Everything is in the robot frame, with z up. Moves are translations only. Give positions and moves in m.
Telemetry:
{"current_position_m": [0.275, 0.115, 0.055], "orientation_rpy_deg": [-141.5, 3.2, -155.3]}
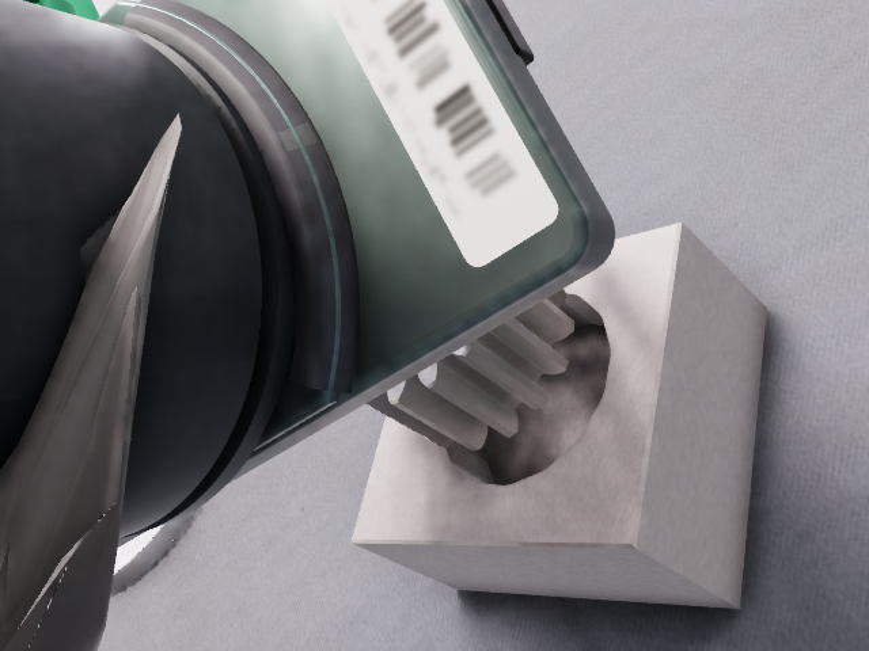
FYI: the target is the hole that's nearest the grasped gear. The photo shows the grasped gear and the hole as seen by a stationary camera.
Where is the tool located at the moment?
[0.275, 0.115, 0.055]
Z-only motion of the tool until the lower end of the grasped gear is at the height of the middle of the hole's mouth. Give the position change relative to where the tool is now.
[0.000, 0.000, -0.005]
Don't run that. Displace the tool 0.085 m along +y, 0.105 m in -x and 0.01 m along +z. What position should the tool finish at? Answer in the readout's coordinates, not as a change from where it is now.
[0.170, 0.200, 0.065]
